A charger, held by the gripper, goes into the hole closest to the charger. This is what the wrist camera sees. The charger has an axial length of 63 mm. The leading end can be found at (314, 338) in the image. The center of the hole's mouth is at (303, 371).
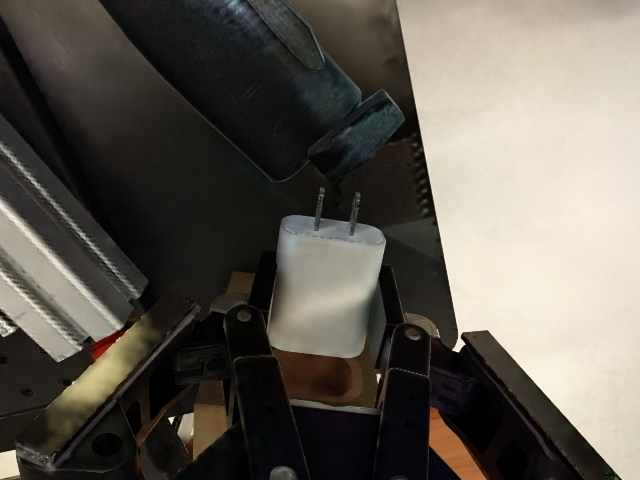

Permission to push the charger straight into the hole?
Not yet. Tilt the charger's back end 7 deg to the near side, pivoting on its leading end. Shift the charger 2.3 mm left and 3.9 mm to the near side. Then slide it straight in.
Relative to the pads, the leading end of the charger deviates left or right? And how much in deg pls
0 deg
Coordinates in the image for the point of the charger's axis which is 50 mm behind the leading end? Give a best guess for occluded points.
(334, 222)
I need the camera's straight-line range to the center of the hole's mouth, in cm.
21.4 cm
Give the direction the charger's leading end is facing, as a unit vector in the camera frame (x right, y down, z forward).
[-0.15, 0.92, 0.36]
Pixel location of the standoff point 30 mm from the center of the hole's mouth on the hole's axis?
(312, 312)
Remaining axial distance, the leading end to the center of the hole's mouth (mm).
14.4 mm
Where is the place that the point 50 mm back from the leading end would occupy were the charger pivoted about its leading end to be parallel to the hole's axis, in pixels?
(331, 228)
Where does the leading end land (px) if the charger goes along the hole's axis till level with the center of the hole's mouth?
(310, 366)
